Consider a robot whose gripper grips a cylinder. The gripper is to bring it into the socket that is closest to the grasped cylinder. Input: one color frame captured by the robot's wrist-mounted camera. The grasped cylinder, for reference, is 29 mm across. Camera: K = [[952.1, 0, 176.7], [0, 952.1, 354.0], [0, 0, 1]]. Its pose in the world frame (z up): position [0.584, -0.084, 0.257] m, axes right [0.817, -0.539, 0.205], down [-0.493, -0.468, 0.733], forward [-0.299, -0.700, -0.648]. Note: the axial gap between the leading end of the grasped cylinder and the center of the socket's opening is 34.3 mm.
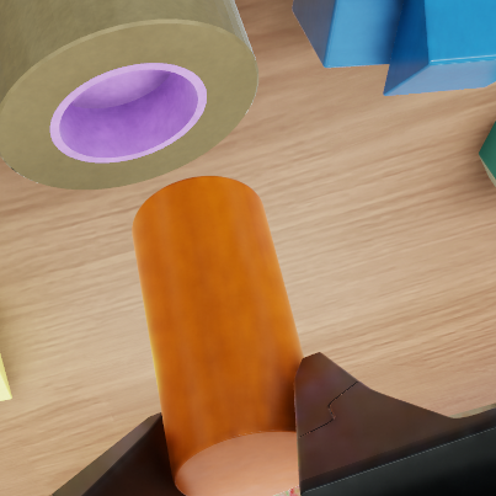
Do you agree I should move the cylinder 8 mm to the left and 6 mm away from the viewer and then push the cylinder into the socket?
No. Swing the cylinder's rear end 5 degrees to the right and 14 degrees away from the viewer, pivoting on its leading end. Then make that move, and guide it straight in.

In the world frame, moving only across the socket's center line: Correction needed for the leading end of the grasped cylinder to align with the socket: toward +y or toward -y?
-y

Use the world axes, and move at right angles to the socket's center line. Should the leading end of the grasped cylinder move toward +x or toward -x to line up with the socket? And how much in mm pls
-x, 9 mm

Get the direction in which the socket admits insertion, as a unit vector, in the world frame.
[0.13, 0.35, -0.93]

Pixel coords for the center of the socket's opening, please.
x=129, y=116

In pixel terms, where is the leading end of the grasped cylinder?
x=197, y=221

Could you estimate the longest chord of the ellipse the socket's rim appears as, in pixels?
143 px

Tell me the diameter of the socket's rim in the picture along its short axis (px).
80 px

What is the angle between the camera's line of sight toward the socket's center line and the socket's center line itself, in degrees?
57 degrees

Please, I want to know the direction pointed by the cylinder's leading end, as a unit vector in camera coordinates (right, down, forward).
[-0.15, -0.83, 0.54]

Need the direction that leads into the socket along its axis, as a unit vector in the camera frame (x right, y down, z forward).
[-0.27, -0.91, 0.32]

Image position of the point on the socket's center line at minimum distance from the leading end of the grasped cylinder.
x=168, y=243

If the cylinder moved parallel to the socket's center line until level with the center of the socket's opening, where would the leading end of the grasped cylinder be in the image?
x=156, y=91
